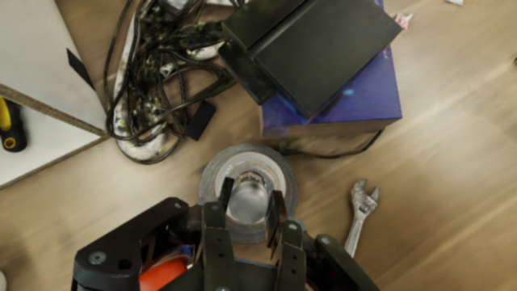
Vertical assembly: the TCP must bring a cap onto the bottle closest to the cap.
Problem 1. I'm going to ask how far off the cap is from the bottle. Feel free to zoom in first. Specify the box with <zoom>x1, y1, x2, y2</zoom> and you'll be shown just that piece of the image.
<zoom>220, 150, 320, 250</zoom>
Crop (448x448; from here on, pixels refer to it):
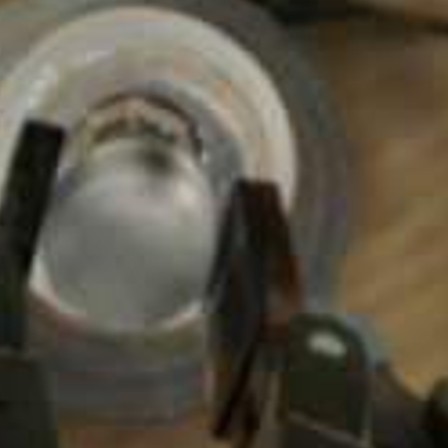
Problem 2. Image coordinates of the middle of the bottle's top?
(132, 165)
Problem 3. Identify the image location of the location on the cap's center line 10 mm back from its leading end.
(131, 248)
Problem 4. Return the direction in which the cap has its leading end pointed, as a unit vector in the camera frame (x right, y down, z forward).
[-0.03, -0.27, 0.96]
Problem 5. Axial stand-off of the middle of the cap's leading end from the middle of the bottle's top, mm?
Unclear from nearly end-on: roughly 3 to 25 mm. A side view would settle it.
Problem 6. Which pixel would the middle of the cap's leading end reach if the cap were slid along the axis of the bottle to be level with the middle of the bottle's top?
(132, 217)
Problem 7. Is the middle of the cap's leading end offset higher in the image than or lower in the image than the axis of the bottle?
lower
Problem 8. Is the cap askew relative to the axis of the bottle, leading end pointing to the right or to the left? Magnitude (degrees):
0.4° left
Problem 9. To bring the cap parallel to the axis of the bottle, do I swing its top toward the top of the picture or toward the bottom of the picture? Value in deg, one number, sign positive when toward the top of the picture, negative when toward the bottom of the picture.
26.4
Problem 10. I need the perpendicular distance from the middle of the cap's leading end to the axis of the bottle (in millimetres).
8
